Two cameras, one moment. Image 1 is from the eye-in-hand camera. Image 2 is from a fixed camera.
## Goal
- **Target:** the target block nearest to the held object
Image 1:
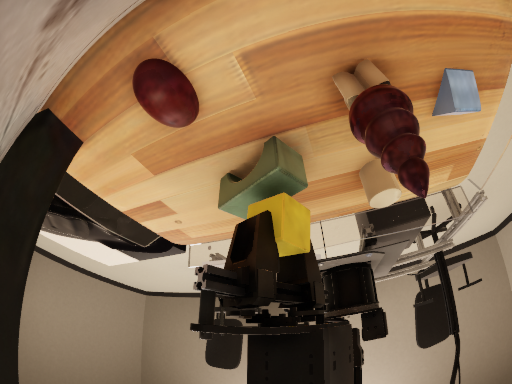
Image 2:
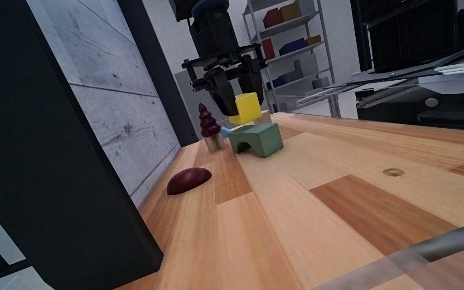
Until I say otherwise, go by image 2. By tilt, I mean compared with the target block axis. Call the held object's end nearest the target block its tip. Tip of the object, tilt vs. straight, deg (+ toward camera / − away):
-7°

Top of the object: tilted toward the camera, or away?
Toward

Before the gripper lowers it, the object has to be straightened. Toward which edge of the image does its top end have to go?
Left

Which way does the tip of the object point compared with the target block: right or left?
Left

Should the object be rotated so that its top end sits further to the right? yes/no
no

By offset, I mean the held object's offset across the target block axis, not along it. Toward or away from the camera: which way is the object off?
Away from the camera
